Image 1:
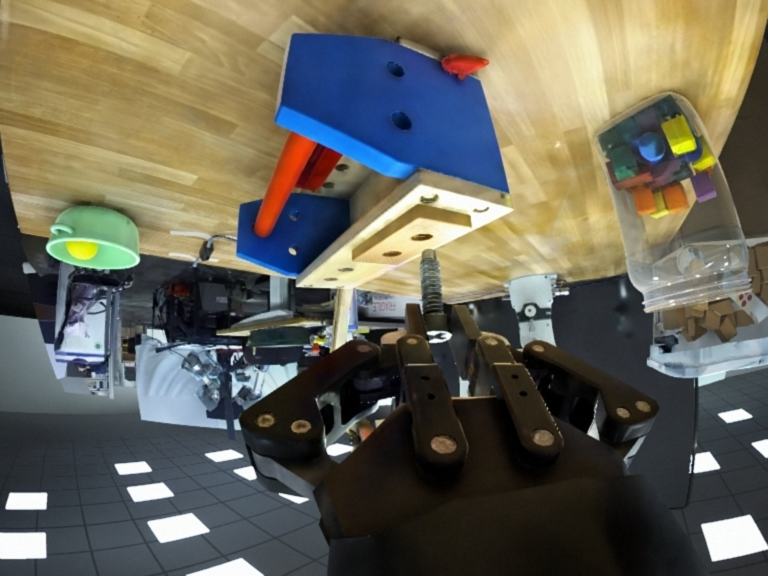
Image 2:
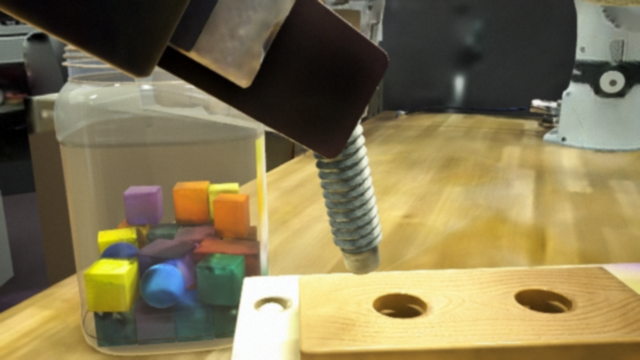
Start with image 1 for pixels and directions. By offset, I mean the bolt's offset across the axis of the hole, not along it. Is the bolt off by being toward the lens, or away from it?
Toward the lens, 9.9 mm.

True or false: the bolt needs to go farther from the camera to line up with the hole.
True

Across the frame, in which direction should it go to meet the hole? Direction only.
left

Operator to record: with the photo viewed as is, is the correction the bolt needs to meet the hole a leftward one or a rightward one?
Leftward

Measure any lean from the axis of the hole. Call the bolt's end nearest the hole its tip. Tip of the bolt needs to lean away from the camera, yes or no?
No
